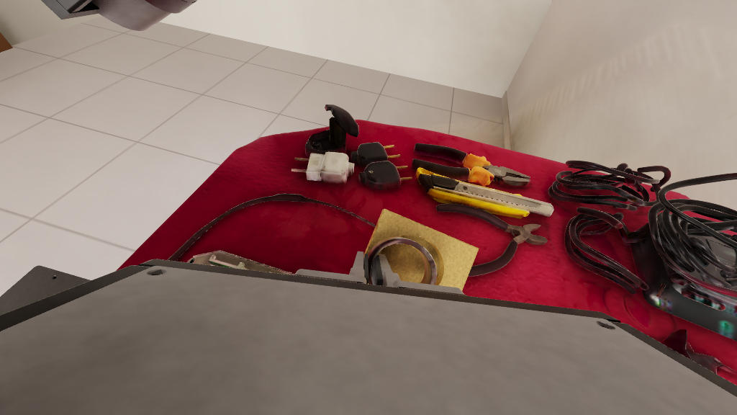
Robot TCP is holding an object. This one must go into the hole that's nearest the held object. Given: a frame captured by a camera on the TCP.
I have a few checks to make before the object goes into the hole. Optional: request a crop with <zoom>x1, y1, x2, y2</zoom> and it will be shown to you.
<zoom>320, 120, 500, 300</zoom>
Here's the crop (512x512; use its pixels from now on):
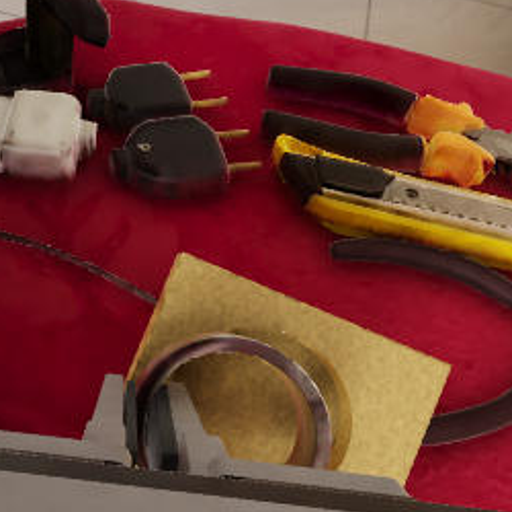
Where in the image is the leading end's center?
[221, 420]
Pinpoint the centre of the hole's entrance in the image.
[259, 416]
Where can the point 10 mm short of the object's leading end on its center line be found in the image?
[227, 428]
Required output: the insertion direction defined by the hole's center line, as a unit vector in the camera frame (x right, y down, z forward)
[-0.02, 0.04, 1.00]
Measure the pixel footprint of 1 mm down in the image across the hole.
4.1
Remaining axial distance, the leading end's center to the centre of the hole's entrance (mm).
Hard to tell when looking along the axis: about 0 to 17 mm. A look from the side would settle it.
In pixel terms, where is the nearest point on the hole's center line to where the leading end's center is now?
[261, 419]
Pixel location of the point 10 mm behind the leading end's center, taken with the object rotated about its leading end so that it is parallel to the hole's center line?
[226, 428]
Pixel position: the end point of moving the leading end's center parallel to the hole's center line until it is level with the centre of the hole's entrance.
[219, 418]
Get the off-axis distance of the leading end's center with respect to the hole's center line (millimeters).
9.8 mm
